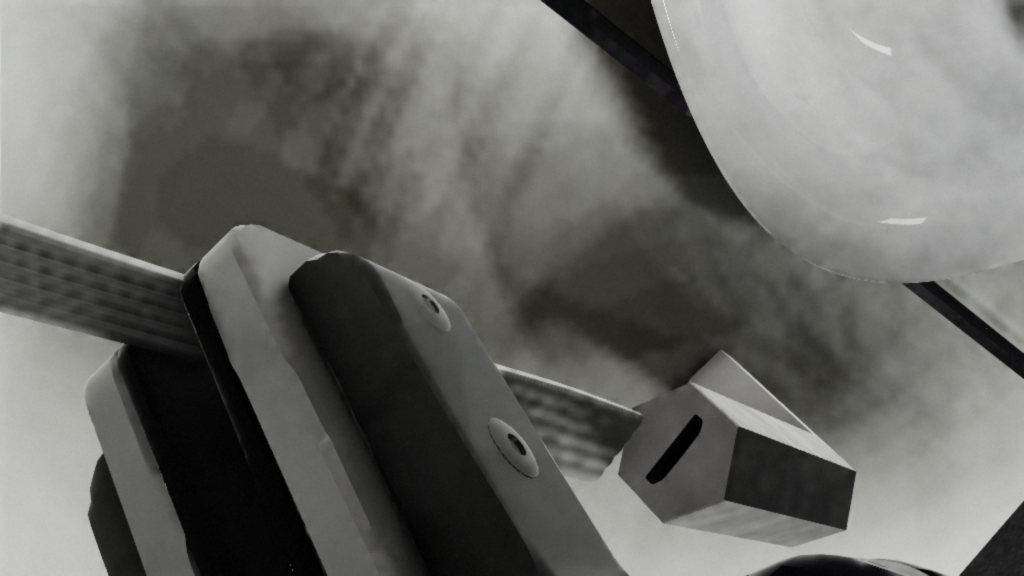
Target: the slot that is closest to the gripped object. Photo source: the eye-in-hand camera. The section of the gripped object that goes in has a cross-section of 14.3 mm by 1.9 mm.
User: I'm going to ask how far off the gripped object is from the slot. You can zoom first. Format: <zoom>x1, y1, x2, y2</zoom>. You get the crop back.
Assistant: <zoom>360, 186, 750, 576</zoom>
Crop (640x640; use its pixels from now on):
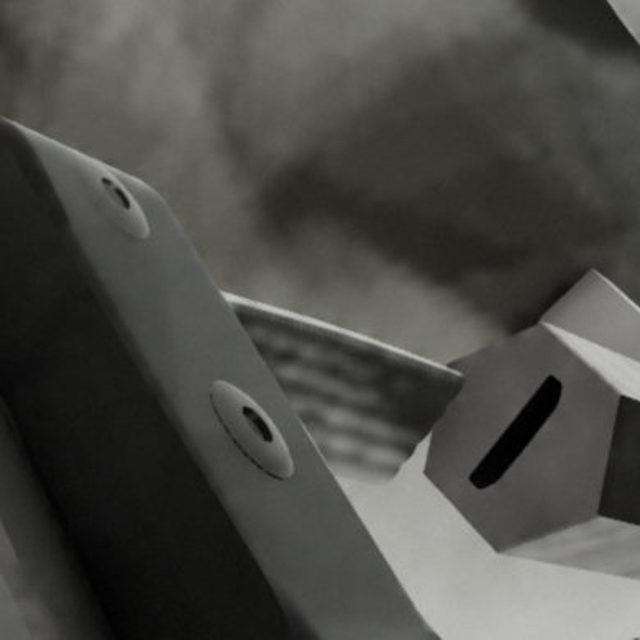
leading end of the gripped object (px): (424, 431)
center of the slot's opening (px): (518, 435)
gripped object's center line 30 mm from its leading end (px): (292, 389)
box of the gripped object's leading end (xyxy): [379, 373, 467, 487]
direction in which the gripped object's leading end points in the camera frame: [0.47, 0.26, 0.84]
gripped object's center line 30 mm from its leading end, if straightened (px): (244, 380)
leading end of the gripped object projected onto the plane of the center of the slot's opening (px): (524, 460)
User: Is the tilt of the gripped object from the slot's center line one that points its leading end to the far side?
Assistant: yes
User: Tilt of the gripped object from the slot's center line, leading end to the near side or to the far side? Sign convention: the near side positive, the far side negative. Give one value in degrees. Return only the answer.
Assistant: -10
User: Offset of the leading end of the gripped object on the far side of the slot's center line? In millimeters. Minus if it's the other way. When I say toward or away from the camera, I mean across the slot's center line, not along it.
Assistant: -2
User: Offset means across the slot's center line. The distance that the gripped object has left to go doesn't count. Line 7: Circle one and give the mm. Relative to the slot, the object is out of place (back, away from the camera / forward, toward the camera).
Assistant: Forward, toward the camera, 2 mm
